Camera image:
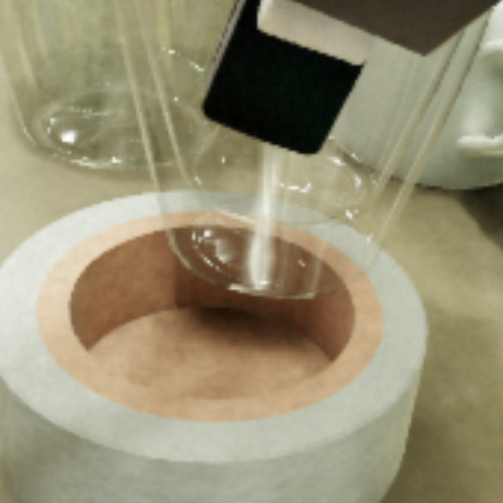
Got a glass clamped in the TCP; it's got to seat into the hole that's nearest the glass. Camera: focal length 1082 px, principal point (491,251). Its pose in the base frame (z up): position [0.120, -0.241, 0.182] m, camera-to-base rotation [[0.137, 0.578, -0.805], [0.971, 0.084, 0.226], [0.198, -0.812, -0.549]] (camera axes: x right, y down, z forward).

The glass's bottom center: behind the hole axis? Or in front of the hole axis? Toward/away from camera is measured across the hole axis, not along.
Behind

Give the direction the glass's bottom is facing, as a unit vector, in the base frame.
[0.00, 0.00, -1.00]

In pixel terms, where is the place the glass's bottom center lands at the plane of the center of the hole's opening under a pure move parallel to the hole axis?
(272,267)

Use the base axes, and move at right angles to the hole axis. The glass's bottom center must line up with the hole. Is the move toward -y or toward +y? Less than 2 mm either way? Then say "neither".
-y

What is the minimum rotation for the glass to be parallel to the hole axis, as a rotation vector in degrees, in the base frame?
[0, 0, 0]

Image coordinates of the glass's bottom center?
(275,239)

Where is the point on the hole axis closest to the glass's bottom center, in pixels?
(219,274)

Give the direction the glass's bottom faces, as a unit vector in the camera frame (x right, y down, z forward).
[-0.19, 0.81, 0.55]

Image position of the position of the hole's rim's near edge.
(205,399)

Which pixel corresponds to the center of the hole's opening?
(217,303)

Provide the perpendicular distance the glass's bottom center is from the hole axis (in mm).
18.6
